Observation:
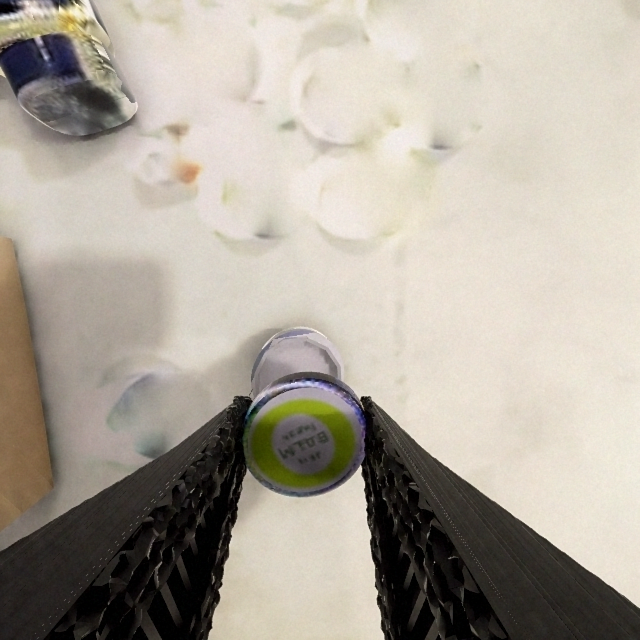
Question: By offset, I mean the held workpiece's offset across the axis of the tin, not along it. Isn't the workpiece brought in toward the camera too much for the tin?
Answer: No
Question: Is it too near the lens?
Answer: No
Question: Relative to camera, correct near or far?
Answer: Near
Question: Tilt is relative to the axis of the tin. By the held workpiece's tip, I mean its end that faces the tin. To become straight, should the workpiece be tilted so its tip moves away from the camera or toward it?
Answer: It should be tilted so its tip moves away from the camera.
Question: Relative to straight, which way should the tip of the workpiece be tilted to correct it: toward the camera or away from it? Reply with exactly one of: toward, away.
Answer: away
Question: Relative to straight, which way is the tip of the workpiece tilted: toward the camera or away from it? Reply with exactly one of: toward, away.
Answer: toward
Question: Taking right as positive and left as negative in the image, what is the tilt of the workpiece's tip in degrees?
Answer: 6°
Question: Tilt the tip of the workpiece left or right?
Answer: Left
